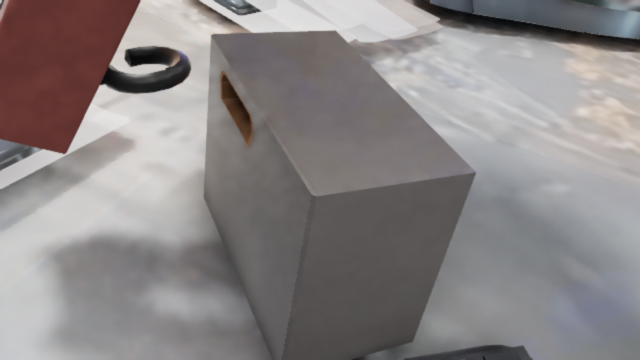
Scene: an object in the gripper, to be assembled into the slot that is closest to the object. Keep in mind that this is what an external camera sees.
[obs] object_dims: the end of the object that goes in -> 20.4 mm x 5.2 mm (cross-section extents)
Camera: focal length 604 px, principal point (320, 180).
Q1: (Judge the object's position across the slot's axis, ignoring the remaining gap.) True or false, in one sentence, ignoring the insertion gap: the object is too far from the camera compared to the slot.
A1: True, it is too far from the camera.
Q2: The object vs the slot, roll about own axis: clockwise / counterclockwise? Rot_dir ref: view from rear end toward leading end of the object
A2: Counterclockwise
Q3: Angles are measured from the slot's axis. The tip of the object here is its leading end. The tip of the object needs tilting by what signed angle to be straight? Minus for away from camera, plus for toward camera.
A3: -3.5°
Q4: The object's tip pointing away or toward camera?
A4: toward
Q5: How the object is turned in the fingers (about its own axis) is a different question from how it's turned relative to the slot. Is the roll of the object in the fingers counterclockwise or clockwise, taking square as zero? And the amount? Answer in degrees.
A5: Counterclockwise, 6.6°
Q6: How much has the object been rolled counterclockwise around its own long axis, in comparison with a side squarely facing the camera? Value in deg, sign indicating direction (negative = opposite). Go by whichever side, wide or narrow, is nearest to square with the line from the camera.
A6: -22.8
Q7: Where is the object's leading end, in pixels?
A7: (190, 62)
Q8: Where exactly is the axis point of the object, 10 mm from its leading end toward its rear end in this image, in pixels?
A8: (146, 68)
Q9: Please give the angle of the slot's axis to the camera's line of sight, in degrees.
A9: 73.4°
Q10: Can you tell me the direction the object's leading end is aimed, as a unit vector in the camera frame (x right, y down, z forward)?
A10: [0.92, -0.21, 0.33]
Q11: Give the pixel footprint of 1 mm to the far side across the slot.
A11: 1.3
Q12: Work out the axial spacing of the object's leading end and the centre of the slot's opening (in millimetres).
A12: 7 mm
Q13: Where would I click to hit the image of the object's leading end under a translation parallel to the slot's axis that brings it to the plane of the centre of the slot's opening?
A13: (219, 60)
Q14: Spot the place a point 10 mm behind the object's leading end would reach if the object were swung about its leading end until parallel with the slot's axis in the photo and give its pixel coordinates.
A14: (146, 64)
